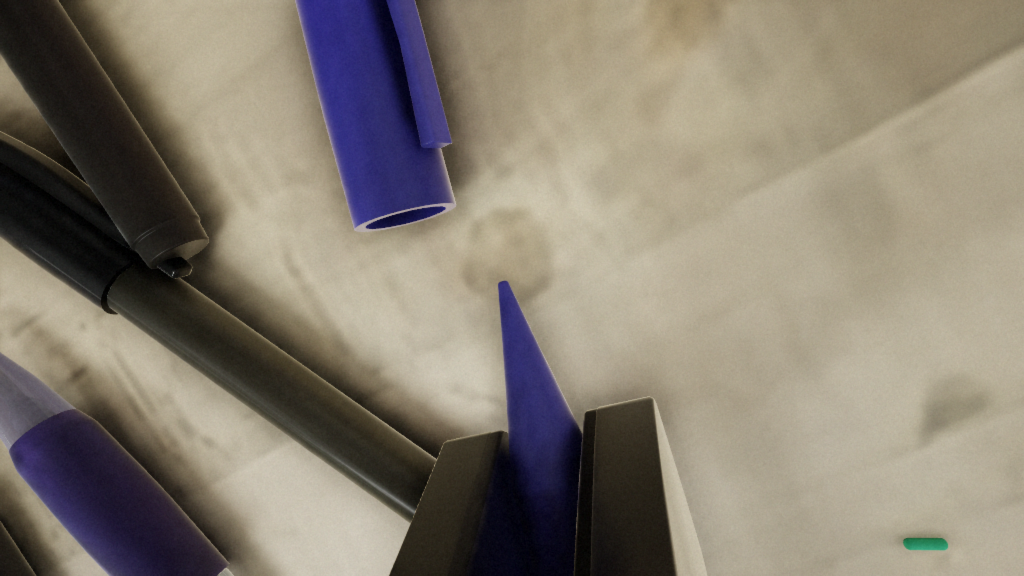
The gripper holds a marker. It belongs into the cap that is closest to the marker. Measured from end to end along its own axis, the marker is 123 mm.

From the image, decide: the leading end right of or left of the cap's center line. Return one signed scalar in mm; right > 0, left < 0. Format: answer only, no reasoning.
8.2
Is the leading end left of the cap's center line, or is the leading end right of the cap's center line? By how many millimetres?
Right, 8.2 mm
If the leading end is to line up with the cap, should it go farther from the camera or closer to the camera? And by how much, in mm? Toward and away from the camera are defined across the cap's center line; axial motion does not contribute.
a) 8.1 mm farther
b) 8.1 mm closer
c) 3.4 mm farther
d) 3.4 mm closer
a
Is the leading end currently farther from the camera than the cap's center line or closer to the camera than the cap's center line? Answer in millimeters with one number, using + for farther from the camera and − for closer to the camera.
-8.1
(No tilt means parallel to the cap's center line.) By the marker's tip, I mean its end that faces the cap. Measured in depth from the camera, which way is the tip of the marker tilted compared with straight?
Away from the camera
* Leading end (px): (502, 281)
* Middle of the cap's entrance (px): (406, 217)
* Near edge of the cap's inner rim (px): (401, 212)
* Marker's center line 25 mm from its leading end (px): (568, 527)
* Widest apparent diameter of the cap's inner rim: 82 px
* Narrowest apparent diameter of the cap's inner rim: 12 px
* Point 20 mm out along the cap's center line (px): (451, 386)
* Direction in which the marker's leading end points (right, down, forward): [-0.26, -0.96, 0.08]
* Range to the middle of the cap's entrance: 6.6 cm
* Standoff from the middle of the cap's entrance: 9.8 mm
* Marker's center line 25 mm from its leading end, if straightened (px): (565, 517)
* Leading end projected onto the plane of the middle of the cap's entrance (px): (477, 187)
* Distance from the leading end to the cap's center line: 11.5 mm
